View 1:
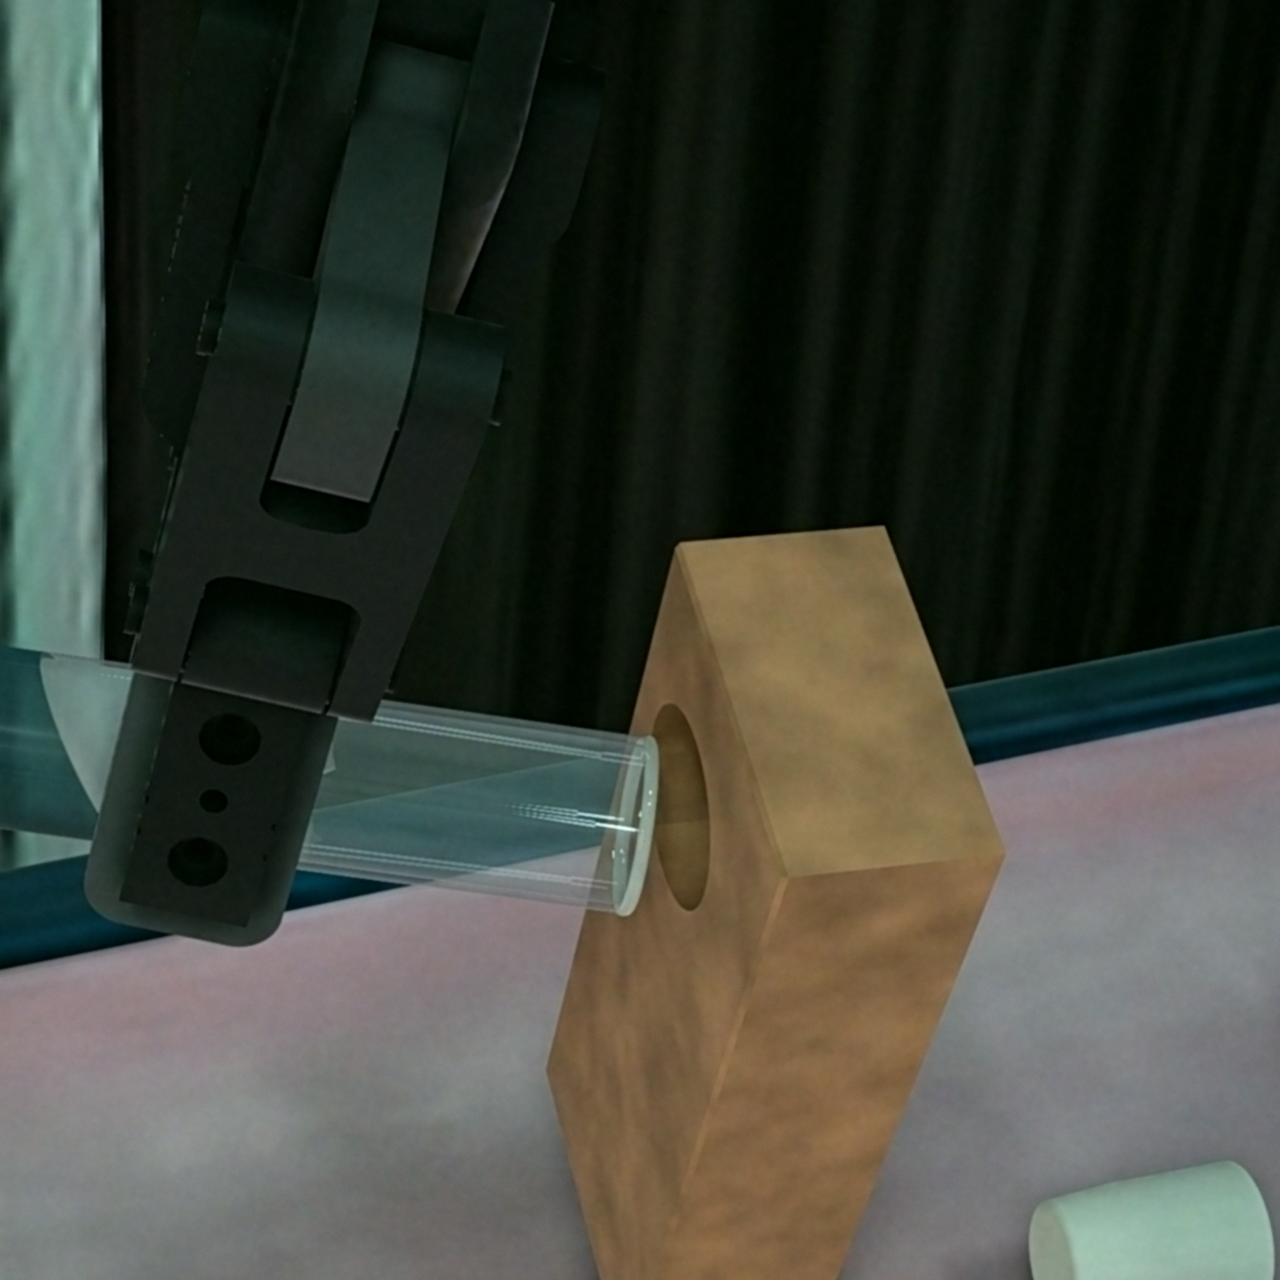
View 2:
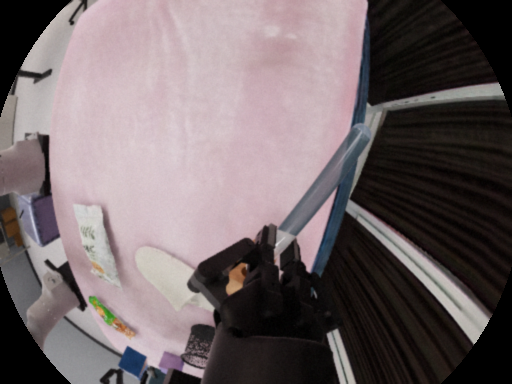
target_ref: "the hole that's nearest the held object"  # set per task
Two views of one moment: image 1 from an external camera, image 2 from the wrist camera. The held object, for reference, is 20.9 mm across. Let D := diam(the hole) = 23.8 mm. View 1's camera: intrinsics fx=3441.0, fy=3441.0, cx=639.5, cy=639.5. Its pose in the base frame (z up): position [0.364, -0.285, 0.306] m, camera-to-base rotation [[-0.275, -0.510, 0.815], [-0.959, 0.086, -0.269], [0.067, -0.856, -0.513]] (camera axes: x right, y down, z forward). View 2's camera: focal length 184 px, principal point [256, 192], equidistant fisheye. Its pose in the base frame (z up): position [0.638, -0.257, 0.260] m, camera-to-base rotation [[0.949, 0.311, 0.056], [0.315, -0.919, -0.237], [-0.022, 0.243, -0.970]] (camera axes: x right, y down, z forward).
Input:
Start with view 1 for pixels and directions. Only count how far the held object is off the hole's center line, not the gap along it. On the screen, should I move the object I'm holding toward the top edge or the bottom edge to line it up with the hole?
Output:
top
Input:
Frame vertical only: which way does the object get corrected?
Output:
Toward the top
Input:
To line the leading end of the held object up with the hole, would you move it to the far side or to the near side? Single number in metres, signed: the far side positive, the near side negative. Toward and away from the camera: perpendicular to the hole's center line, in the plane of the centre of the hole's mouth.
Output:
-0.0031
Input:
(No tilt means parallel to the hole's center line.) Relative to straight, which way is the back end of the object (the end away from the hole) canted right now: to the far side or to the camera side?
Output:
Far side
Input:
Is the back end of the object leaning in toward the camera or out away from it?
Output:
away
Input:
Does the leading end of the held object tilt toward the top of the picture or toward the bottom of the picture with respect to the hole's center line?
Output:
down
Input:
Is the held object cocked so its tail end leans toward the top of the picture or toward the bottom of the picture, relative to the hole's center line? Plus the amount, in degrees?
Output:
14° up
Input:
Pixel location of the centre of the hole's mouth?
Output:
[678, 806]
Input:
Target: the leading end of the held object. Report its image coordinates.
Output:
[642, 826]
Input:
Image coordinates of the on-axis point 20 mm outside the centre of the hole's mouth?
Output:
[508, 824]
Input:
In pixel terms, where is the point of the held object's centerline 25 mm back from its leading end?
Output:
[426, 796]
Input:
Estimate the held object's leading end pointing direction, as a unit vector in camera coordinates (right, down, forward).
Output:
[0.98, 0.14, 0.12]
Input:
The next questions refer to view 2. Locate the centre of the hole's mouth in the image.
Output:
[251, 273]
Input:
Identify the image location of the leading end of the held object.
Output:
[253, 269]
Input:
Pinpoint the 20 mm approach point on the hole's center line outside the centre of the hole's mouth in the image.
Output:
[256, 260]
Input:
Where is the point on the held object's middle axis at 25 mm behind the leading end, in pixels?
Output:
[265, 256]
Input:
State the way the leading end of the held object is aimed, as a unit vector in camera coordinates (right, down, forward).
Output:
[-0.53, 0.78, 0.33]
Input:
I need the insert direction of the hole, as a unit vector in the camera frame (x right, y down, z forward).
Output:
[-0.32, 0.92, 0.24]
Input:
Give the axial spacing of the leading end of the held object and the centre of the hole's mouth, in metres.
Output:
0.0037
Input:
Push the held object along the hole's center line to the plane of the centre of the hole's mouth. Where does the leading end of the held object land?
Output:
[252, 271]
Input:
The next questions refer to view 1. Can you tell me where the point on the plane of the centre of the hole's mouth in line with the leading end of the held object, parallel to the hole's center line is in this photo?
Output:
[673, 823]
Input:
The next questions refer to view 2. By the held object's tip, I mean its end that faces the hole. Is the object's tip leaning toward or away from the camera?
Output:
It's leaning away from the camera.
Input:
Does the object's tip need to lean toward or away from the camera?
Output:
It needs to lean toward the camera.
